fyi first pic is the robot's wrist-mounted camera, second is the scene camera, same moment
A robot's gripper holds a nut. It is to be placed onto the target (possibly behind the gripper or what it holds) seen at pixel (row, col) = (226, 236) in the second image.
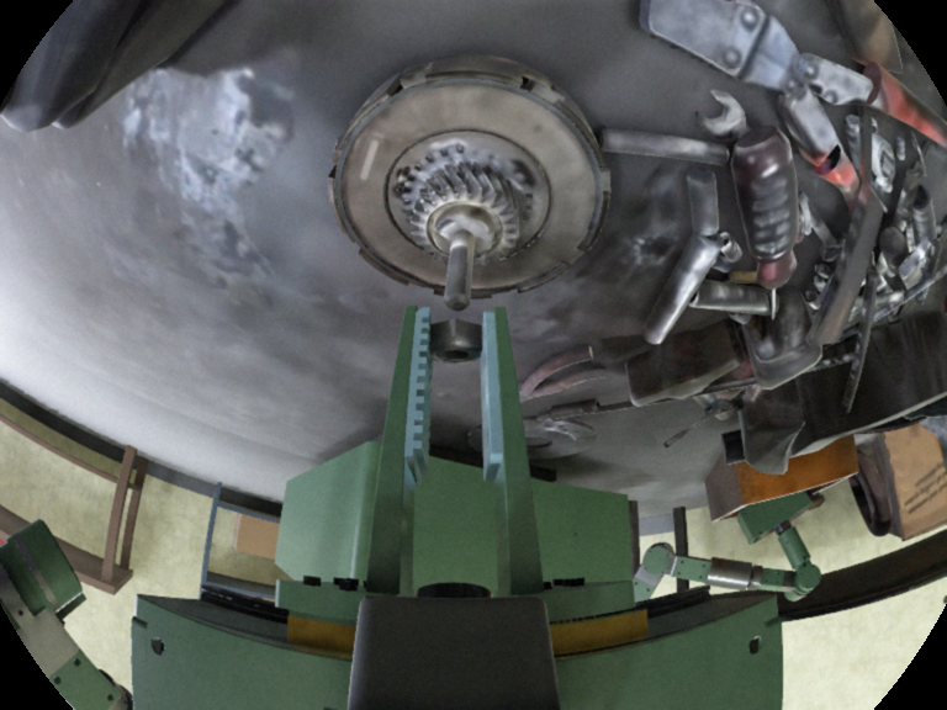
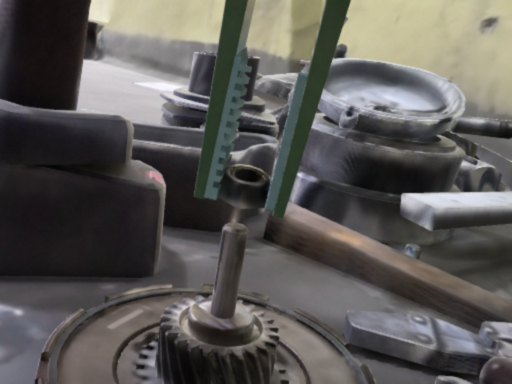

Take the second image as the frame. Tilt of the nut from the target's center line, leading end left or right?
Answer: left
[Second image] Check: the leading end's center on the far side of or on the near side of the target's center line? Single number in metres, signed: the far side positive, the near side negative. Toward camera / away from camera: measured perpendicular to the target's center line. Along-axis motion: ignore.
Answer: 0.0005
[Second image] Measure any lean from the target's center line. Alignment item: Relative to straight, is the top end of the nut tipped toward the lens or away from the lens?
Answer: The top end is tipped 11° toward the lens.
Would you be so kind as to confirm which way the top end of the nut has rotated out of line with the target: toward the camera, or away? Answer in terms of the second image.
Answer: Toward
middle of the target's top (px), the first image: (456, 305)
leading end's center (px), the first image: (455, 331)
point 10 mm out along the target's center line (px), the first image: (454, 329)
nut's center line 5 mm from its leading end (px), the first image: (455, 345)
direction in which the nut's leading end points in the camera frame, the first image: [-0.01, -0.94, 0.33]
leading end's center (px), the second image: (242, 196)
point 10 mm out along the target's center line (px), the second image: (240, 199)
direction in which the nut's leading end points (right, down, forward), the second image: [-0.20, 0.87, 0.46]
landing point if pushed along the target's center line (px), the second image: (237, 225)
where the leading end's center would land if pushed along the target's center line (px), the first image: (458, 304)
